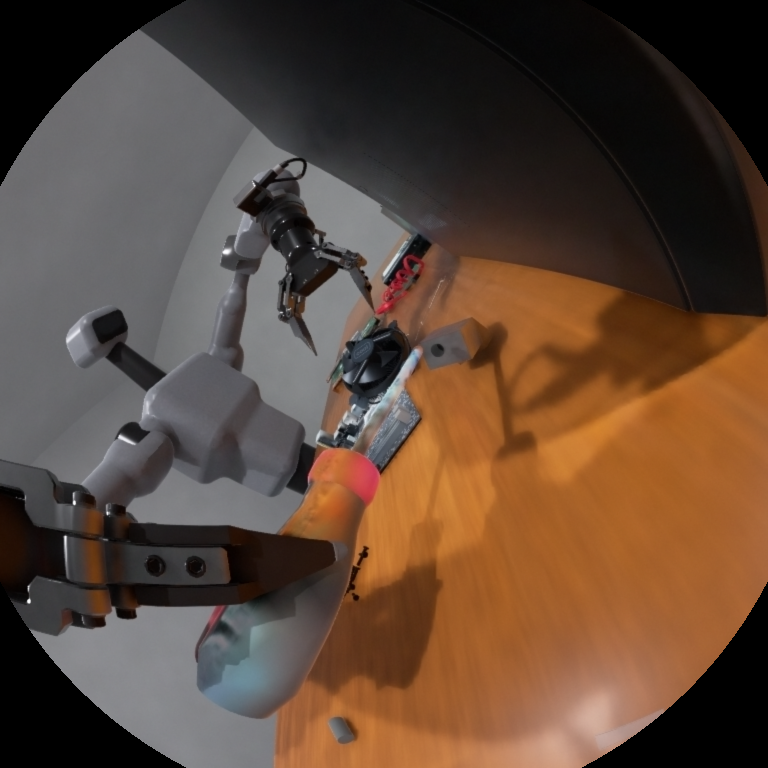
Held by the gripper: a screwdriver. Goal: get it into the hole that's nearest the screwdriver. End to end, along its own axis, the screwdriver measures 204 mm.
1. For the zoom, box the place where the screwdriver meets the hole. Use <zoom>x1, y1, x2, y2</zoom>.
<zoom>390, 300, 490, 400</zoom>
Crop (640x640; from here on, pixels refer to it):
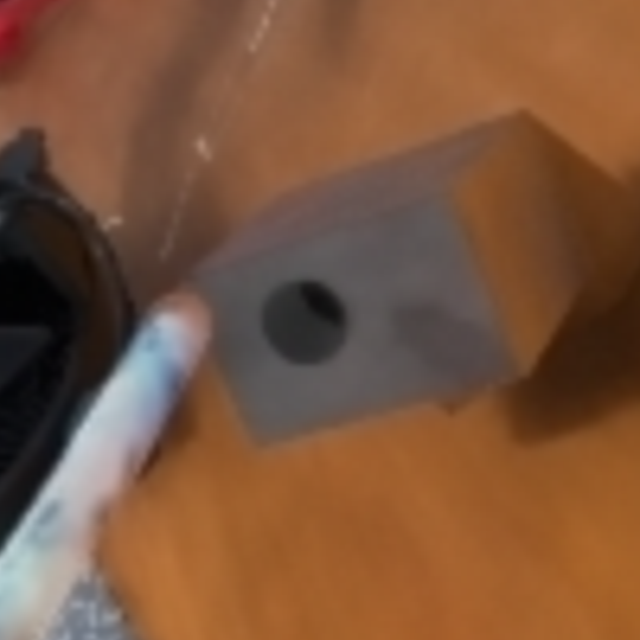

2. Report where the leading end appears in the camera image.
(183, 314)

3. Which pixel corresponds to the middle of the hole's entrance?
(304, 322)

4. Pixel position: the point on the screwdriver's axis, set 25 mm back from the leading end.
(119, 455)

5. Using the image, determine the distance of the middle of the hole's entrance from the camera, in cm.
21.0 cm

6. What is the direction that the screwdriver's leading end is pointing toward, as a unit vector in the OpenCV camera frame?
[0.32, -0.60, 0.73]

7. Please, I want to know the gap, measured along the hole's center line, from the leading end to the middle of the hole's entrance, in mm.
18.6 mm

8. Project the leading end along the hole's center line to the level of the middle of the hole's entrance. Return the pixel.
(249, 254)

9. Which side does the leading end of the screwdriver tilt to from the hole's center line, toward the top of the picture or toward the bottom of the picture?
up

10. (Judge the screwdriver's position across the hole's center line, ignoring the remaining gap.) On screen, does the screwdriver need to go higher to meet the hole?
No

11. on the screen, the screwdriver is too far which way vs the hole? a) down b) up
b

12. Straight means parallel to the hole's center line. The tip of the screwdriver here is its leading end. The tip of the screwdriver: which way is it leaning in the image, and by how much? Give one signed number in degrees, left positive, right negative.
10°

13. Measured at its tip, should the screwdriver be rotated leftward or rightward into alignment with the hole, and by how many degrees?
Rightward, 10°
